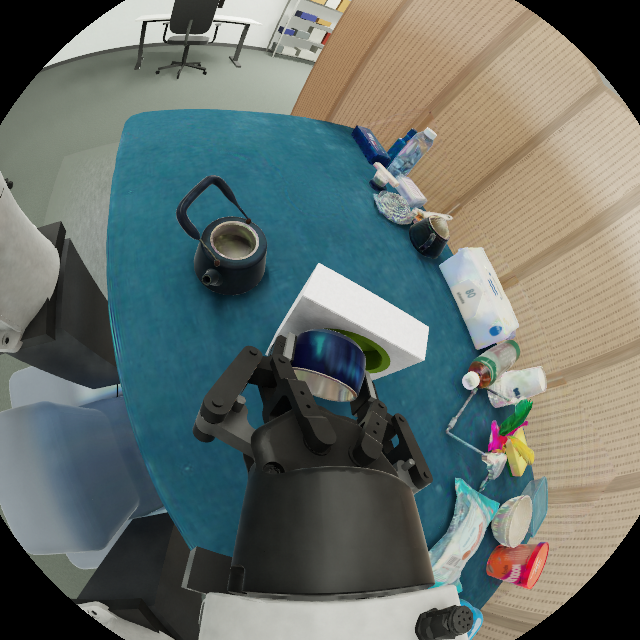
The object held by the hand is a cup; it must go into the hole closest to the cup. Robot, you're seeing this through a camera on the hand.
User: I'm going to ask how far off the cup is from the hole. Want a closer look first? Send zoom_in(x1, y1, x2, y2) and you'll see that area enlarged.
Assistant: zoom_in(240, 260, 400, 420)
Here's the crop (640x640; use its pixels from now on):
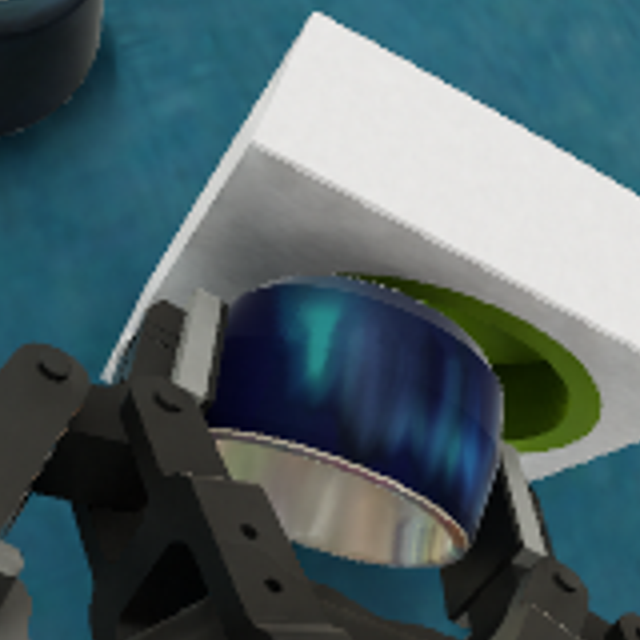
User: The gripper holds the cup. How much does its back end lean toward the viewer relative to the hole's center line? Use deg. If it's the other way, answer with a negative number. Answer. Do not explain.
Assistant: 0
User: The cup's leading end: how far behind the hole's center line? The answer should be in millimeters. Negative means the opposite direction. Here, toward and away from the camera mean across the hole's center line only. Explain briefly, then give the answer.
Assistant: Leading end at (369, 341), hole at (428, 375)
Gap along the axis ≈ 7.0 mm
Pushed straight in, it lands at (380, 312)
Its miss has a component of 44.3 px toward the viewer
Scale that way ≈ 2.07 px/mm
Offset = 44.3 / 2.07 = 21.4 mm
Final answer: -21.4
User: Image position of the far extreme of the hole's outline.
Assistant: (407, 425)
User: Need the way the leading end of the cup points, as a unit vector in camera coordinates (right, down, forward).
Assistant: [0.32, -0.81, 0.50]
